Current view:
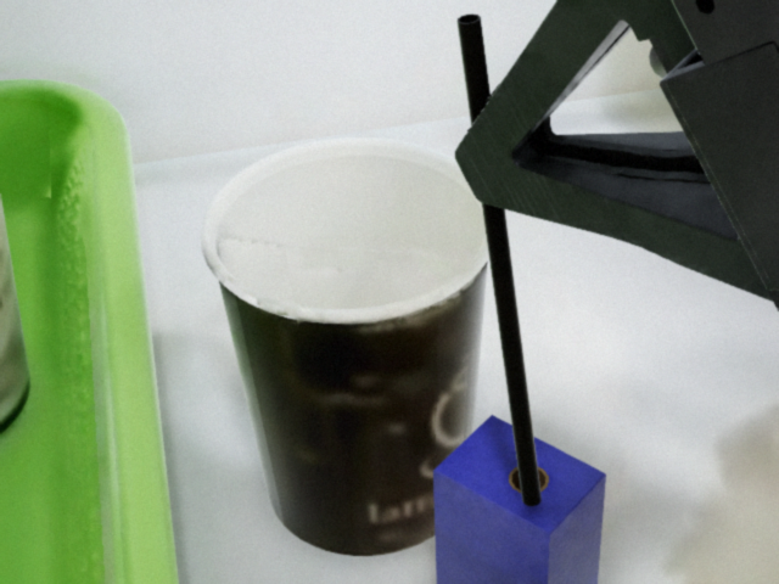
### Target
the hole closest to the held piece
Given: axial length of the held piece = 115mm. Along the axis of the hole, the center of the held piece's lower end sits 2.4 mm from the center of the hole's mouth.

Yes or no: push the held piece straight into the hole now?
No. Tilt the held piece's tail end 7 deg to the right and 5 deg nearer to the camera, pivoting on its bottom. Move the held piece 8 mm further from the camera. Then push it straight in.
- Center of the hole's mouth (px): (528, 479)
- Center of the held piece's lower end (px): (532, 499)
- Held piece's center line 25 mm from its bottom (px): (520, 412)
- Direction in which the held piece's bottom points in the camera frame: [0.15, 0.82, 0.55]
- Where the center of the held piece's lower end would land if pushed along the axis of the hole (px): (531, 507)
